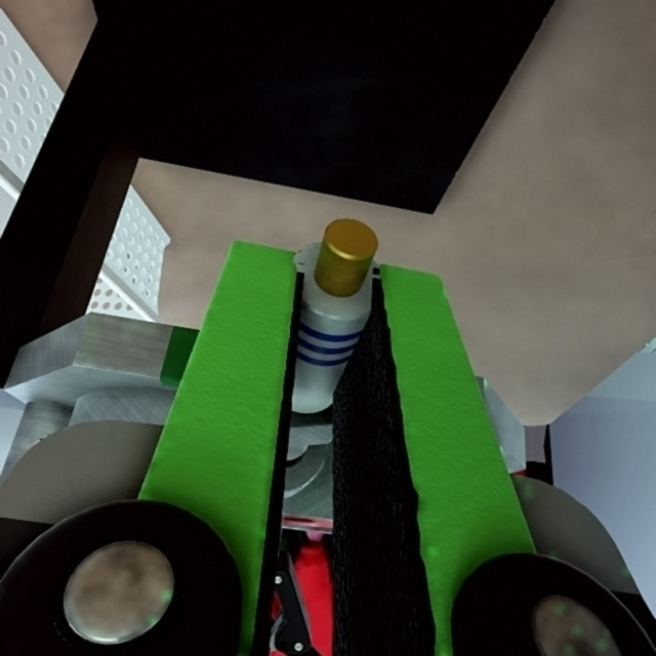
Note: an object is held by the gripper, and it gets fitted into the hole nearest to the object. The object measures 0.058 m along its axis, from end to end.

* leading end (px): x=284, y=436
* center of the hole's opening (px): x=280, y=443
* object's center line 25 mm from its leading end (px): x=304, y=378
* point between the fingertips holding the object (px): x=321, y=330
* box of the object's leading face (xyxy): [259, 413, 309, 461]
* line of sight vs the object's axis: 23°
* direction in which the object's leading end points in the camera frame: [-0.19, 0.55, 0.82]
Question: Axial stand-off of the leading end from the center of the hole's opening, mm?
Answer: Hard to tell from nearly end-on: probably 3 to 15 mm. A look from the side would settle it.
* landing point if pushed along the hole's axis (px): x=282, y=442
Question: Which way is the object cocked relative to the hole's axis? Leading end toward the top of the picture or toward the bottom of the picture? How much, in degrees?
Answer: down, 10°
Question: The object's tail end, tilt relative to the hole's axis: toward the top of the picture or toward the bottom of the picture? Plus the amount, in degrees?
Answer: up, 10°
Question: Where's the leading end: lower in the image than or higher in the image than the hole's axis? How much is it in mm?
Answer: higher, 0.2 mm
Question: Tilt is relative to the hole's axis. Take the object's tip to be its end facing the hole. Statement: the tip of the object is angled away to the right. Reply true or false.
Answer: false
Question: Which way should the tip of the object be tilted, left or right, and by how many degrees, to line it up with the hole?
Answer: Right, 3 degrees
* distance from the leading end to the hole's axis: 0.5 mm
